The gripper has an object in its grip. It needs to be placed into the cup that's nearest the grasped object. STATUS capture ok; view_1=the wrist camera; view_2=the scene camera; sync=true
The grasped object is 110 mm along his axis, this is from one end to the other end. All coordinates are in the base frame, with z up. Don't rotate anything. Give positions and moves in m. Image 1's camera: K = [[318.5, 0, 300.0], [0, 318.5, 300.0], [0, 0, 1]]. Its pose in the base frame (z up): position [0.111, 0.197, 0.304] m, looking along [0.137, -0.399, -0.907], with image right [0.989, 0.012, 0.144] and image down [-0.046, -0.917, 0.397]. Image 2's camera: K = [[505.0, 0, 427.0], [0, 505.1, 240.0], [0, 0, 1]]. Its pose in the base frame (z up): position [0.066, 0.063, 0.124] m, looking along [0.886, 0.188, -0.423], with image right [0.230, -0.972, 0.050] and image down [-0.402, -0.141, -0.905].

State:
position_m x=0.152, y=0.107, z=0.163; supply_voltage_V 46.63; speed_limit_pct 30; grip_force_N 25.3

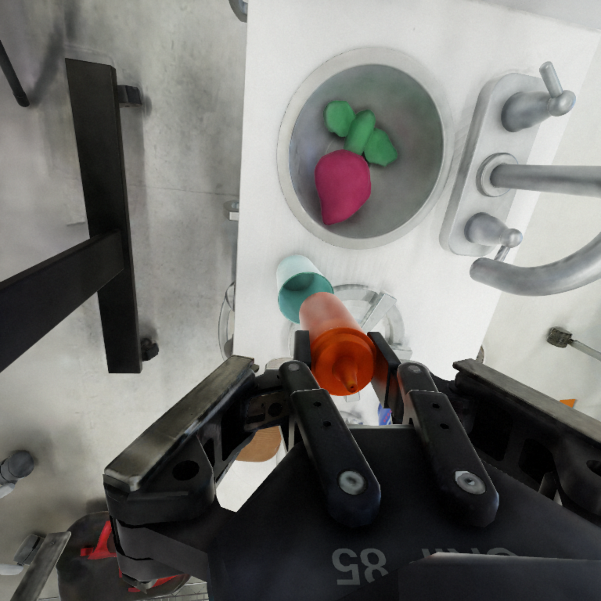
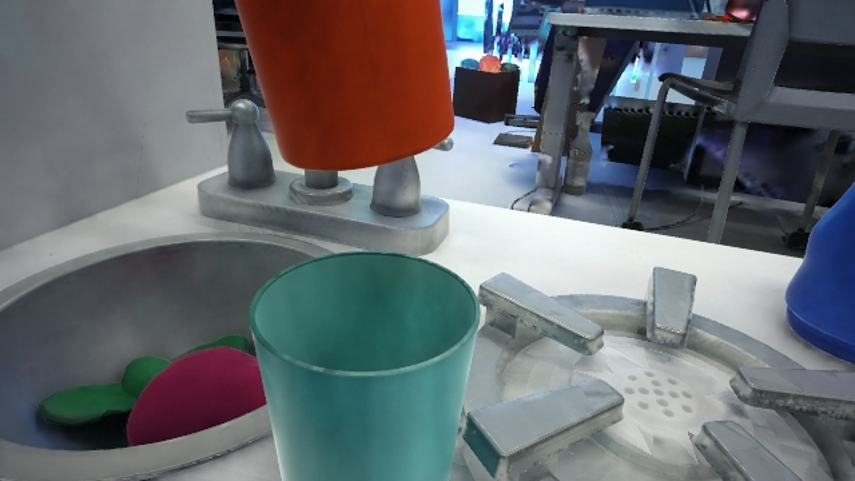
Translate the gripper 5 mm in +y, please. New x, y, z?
x=0.152, y=0.112, z=0.163
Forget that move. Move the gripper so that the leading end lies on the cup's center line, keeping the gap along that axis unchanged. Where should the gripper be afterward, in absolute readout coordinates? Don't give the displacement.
x=0.146, y=0.105, z=0.163
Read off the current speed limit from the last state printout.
30%
